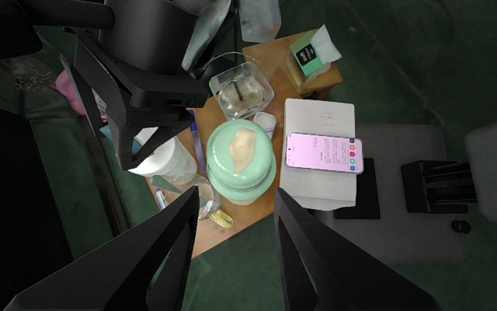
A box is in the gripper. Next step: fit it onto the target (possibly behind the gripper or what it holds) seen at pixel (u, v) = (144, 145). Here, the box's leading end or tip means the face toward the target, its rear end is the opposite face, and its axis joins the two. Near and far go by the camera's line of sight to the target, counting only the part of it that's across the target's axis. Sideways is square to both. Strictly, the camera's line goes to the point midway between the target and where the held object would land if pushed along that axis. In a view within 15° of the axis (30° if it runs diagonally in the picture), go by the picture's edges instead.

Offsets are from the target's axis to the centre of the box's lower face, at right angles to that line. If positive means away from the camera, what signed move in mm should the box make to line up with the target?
+6.9 mm
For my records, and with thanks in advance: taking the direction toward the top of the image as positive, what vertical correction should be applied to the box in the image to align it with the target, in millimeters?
+6.5 mm
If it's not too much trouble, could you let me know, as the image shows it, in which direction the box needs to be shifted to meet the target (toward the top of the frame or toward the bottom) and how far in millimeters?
Toward the top of the frame, 6.5 mm
